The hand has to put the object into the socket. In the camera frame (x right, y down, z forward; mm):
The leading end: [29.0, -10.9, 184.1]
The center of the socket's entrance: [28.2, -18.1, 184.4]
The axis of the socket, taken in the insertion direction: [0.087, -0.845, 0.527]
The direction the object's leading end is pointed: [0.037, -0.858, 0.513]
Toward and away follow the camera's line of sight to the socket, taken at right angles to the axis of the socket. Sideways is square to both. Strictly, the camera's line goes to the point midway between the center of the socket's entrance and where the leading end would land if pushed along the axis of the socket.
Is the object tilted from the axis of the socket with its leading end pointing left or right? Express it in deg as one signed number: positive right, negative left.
-3
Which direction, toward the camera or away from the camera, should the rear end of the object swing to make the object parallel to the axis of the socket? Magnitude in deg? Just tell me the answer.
toward, 1°
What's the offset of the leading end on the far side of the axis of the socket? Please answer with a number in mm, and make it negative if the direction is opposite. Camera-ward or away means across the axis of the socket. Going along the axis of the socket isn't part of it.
3.6
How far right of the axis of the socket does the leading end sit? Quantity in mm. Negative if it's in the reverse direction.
0.9
